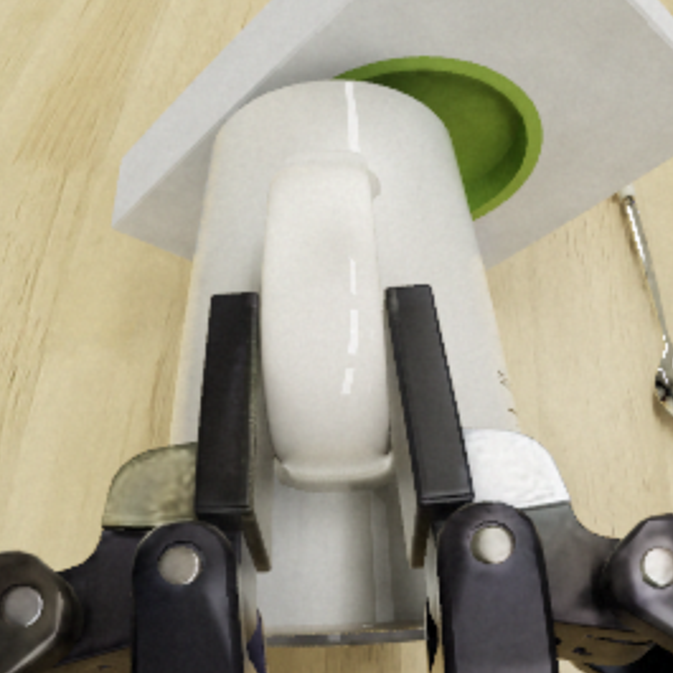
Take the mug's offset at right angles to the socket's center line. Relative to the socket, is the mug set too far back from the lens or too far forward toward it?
Too far forward toward the lens, 6 mm.
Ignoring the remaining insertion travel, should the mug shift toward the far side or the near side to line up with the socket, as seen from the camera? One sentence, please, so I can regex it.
It should shift toward the far side.
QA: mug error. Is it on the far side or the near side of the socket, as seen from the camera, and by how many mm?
Near side, 6 mm
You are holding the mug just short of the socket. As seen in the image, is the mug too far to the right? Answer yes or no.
No
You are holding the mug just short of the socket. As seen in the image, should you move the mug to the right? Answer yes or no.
Yes
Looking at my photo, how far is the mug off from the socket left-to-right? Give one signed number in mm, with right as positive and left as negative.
-22 mm
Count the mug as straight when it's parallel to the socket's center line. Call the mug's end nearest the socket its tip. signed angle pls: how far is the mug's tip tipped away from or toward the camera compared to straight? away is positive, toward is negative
-2°
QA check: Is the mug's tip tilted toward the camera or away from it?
The tip is tilted 2° toward the camera.
